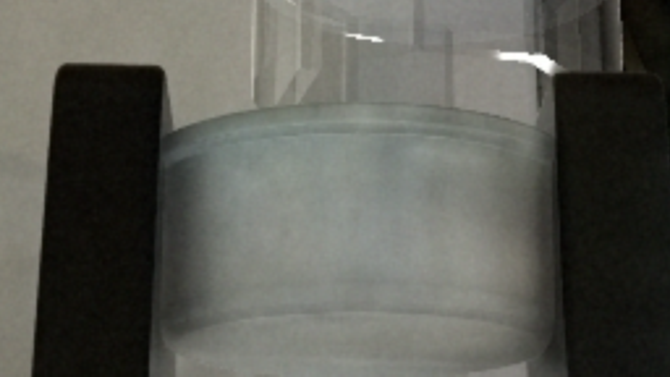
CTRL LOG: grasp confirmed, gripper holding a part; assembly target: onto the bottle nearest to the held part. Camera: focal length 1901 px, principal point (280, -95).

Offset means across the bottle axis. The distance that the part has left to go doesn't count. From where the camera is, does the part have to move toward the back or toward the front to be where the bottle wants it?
front
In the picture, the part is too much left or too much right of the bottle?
Too much left
